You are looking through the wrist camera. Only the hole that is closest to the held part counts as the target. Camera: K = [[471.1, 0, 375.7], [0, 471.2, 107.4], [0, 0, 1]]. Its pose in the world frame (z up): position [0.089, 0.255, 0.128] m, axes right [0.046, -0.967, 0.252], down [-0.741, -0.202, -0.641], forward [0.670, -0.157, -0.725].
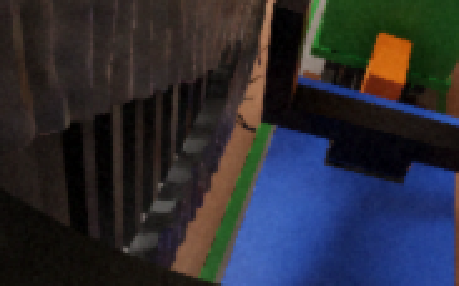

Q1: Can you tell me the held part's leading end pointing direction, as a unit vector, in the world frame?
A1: [0.00, -0.01, -1.00]

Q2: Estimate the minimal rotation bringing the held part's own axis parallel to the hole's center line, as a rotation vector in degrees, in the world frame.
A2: [1, 0, 0]

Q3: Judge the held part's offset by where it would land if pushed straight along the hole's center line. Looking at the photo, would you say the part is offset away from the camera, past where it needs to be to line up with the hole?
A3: No

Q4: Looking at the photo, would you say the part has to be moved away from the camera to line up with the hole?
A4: Yes

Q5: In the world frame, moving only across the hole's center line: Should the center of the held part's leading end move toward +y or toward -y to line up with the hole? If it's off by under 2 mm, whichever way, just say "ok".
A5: -y

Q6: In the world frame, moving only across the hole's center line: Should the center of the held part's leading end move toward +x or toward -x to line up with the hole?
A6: +x
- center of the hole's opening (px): (366, 157)
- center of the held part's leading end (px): (366, 159)
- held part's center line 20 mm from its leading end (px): (386, 109)
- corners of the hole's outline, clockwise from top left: (333, 136), (403, 153), (400, 180), (327, 162)
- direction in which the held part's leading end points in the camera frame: [-0.24, 0.64, 0.72]
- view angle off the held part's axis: 37.3°
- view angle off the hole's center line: 37.5°
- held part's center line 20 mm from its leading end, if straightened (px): (387, 110)
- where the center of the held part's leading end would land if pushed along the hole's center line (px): (354, 189)
